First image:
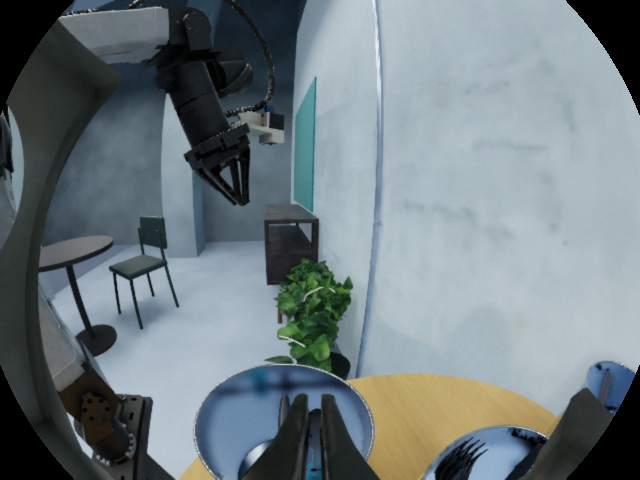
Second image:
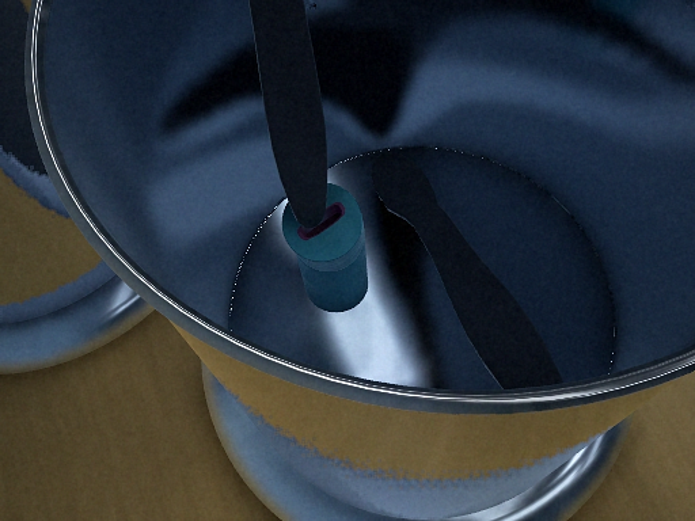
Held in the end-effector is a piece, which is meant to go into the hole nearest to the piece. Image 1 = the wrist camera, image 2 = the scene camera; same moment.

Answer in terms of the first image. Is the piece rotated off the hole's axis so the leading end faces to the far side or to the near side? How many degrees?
28° to the far side
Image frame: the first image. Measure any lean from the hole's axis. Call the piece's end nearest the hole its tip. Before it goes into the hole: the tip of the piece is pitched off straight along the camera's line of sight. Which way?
Away from the lens
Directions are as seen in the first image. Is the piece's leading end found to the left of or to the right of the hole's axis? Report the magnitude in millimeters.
2.1 mm right
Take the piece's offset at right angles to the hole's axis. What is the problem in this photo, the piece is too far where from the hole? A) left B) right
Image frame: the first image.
B
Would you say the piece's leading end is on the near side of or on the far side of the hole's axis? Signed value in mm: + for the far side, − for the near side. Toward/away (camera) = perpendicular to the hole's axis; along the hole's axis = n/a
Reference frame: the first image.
0.5
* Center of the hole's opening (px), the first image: [317, 468]
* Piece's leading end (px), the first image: [319, 467]
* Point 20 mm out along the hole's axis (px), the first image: [318, 456]
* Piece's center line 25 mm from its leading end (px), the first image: [319, 463]
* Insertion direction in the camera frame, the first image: [-0.07, 1.00, -0.05]
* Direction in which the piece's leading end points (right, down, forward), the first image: [0.00, 0.91, 0.42]
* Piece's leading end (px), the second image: [313, 222]
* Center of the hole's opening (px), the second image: [321, 221]
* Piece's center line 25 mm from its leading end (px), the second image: [302, 153]
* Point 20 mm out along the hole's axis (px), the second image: [314, 205]
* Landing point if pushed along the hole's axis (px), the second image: [313, 224]
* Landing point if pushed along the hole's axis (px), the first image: [319, 468]
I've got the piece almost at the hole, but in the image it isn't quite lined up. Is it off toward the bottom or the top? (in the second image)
bottom
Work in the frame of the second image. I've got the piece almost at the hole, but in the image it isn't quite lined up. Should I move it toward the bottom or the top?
top
